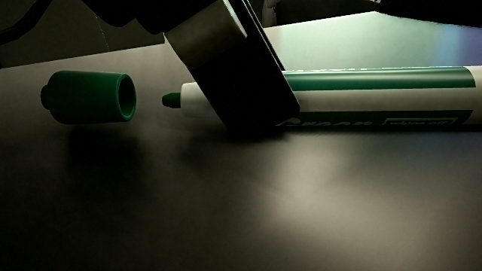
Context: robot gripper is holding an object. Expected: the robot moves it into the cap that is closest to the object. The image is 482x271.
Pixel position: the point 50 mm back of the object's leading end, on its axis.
[314, 98]
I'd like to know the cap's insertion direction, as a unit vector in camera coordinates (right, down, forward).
[-1.00, 0.00, 0.07]
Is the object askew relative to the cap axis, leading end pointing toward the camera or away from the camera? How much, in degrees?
Toward, 1°
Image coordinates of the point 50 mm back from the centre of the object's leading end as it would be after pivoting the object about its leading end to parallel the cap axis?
[315, 99]
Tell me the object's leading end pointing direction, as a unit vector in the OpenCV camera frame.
[-1.00, 0.01, 0.06]
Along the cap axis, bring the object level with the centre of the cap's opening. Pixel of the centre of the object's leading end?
[131, 100]
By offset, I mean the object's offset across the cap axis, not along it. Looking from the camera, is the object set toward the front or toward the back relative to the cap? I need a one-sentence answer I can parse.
It is set toward the back.
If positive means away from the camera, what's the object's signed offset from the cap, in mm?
+3.1 mm
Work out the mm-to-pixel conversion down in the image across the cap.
3.1
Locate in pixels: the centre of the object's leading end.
[163, 100]
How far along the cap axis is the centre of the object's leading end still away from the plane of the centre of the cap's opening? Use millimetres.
10.9 mm
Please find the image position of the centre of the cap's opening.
[127, 97]
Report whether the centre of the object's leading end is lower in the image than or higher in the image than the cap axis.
Lower
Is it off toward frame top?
No
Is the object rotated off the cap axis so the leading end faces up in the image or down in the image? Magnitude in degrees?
0°
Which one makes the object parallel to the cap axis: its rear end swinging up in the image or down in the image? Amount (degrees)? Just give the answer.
0°
